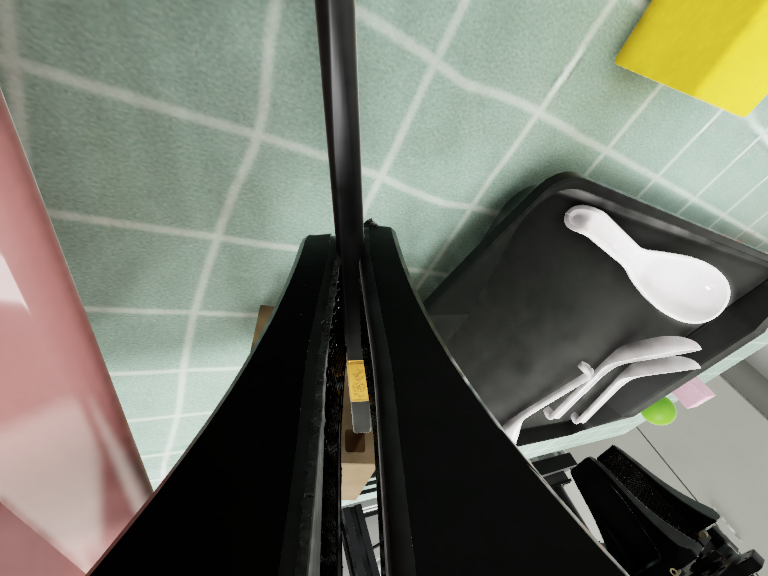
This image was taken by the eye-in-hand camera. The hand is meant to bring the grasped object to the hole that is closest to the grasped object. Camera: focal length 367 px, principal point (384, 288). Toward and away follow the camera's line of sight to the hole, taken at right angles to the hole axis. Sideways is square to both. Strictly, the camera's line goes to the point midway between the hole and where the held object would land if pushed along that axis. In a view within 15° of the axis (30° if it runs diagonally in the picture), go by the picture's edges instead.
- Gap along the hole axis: 9.9 mm
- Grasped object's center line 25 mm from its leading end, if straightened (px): (383, 380)

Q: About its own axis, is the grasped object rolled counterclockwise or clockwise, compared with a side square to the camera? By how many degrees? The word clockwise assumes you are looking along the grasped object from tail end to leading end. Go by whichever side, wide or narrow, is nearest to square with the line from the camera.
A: 1° clockwise
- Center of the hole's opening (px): (355, 440)
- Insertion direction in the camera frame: [-0.27, 0.72, 0.64]
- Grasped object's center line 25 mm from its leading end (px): (359, 376)

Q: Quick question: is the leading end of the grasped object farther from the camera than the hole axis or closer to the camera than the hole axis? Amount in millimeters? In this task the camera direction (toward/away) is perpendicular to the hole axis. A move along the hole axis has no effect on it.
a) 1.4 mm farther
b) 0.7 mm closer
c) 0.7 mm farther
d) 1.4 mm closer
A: c

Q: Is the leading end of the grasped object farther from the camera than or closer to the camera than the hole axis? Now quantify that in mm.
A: 0.7 mm farther
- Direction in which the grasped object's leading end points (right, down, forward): [-0.01, 0.76, 0.65]
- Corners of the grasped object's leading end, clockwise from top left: (353, 415), (370, 414), (371, 433), (353, 434)
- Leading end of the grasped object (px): (362, 424)
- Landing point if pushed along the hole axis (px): (355, 438)

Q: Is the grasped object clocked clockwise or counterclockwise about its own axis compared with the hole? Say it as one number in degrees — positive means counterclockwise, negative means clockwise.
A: -1

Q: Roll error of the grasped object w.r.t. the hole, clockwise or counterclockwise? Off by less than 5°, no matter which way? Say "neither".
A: neither
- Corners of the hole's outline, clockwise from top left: (344, 429), (364, 430), (365, 452), (345, 452)

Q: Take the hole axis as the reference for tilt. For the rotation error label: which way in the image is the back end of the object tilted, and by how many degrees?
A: Left, 15°

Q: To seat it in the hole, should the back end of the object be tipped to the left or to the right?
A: right
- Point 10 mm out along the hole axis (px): (362, 426)
